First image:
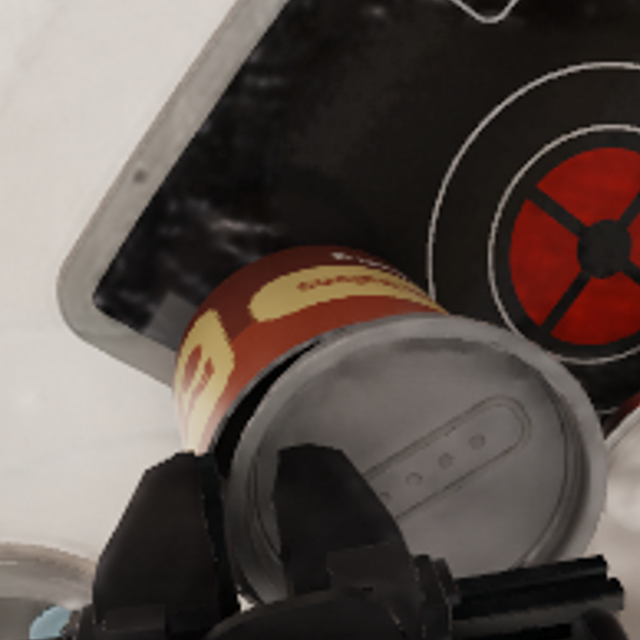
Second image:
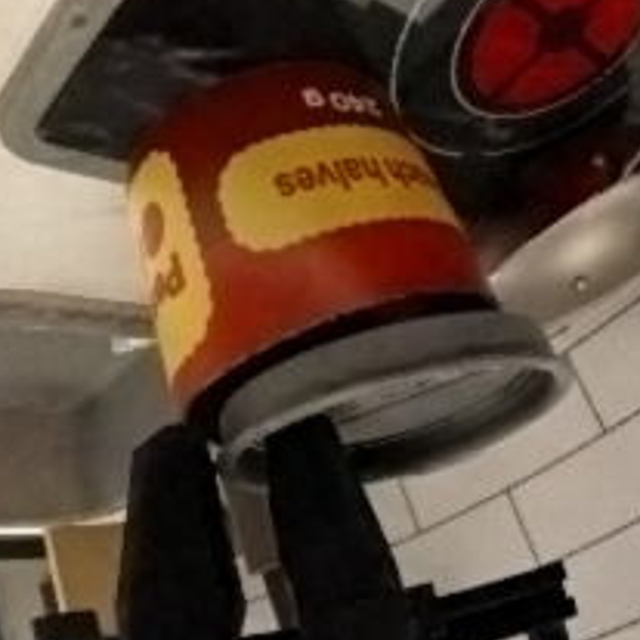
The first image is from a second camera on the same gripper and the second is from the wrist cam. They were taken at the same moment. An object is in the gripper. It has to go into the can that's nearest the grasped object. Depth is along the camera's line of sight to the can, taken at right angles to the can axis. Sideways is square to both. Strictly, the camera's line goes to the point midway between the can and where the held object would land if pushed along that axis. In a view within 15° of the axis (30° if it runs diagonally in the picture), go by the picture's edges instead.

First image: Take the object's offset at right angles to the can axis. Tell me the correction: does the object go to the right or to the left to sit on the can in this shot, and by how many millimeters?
To the left, 7 millimeters
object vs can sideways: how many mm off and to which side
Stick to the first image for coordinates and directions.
7 mm, right
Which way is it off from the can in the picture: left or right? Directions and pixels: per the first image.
Right
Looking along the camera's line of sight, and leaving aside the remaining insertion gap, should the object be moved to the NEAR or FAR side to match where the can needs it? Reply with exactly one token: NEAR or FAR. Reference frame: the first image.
FAR
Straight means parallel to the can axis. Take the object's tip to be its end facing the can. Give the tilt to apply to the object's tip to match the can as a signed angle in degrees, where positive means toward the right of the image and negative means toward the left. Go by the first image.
-6°
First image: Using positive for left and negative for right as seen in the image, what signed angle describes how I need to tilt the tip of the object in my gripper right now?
6°
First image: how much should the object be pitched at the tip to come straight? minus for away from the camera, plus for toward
+4°
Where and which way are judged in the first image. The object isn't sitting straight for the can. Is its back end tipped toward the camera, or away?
Toward
